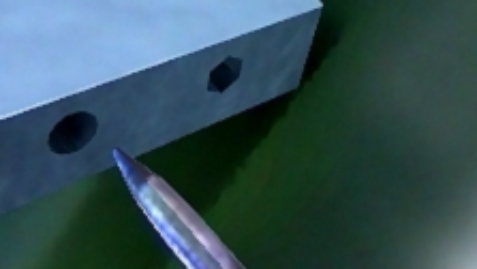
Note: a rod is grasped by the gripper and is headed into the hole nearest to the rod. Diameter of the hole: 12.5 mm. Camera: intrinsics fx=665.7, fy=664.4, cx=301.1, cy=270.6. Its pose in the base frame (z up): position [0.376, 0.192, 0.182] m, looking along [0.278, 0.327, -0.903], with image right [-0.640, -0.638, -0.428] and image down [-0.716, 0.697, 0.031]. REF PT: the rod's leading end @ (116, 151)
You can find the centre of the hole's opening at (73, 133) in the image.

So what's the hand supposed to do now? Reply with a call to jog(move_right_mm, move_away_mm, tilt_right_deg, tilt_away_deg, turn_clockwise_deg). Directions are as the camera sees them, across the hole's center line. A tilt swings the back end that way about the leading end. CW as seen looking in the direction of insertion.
jog(-4.7, 1.7, 0, 1, 0)
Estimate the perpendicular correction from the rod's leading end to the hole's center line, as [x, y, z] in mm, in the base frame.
[0.0, 4.9, 0.6]
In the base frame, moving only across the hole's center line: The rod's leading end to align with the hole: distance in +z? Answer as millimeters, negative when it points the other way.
0.6
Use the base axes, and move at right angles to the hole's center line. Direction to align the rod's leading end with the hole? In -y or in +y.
+y
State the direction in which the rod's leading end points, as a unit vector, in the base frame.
[1.00, 0.01, -0.01]
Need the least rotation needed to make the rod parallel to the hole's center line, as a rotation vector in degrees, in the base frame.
[0, -1, -1]
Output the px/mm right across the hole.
4.5
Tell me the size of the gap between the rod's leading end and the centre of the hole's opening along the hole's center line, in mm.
11.4 mm
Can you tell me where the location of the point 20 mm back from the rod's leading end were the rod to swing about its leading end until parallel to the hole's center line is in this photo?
(170, 215)
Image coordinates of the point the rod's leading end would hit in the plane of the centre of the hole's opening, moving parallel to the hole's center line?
(87, 117)
